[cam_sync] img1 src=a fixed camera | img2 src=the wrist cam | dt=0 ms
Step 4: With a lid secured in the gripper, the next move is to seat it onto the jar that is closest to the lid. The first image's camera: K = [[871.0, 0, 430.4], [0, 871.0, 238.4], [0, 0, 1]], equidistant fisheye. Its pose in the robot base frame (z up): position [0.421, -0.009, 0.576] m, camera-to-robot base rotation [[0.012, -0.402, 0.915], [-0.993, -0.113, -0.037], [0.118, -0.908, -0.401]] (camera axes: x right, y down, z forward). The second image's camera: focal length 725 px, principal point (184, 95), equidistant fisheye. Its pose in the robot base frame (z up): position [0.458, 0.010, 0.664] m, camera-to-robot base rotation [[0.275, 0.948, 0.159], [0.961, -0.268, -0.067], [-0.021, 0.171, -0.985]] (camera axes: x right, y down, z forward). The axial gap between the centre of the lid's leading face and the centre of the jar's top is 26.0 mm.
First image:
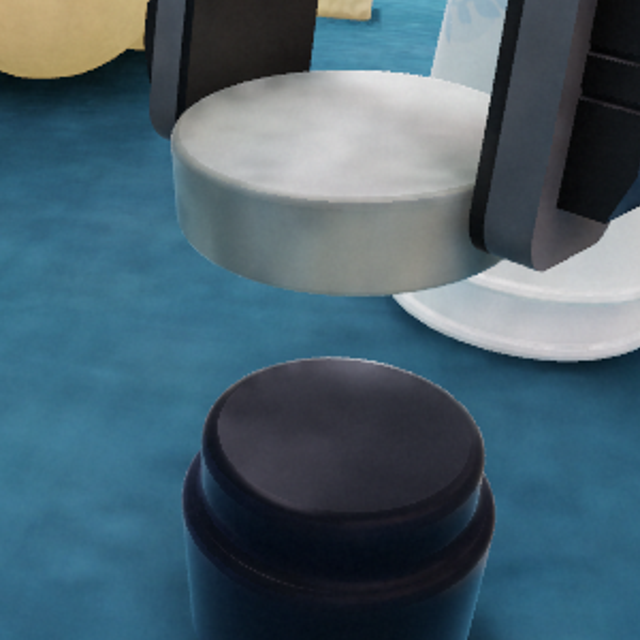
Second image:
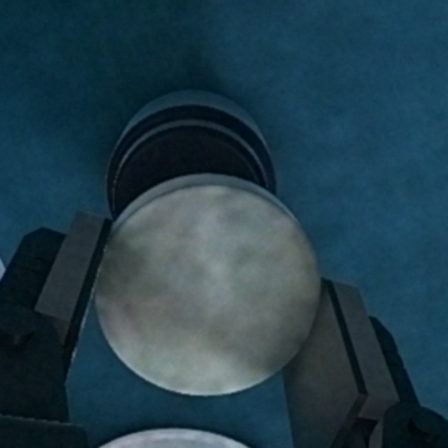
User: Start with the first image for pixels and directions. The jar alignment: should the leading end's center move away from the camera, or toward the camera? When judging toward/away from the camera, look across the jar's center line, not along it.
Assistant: Toward
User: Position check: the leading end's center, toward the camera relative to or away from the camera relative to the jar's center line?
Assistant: Away
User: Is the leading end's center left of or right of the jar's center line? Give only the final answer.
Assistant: Left
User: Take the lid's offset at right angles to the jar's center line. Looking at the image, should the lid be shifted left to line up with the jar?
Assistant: No
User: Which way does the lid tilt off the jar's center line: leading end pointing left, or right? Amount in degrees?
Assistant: 3.7° right
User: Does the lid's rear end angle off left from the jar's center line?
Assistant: Yes
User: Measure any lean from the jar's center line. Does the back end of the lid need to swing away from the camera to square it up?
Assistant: Yes
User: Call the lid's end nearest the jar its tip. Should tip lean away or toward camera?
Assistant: toward
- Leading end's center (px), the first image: (353, 206)
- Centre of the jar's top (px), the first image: (345, 427)
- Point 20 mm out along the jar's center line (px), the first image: (357, 280)
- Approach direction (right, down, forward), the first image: [-0.12, 0.91, 0.40]
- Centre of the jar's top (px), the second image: (190, 204)
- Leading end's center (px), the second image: (206, 277)
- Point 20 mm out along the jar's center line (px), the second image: (189, 237)
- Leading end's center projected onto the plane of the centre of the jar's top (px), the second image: (205, 229)
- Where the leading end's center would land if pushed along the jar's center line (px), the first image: (337, 396)
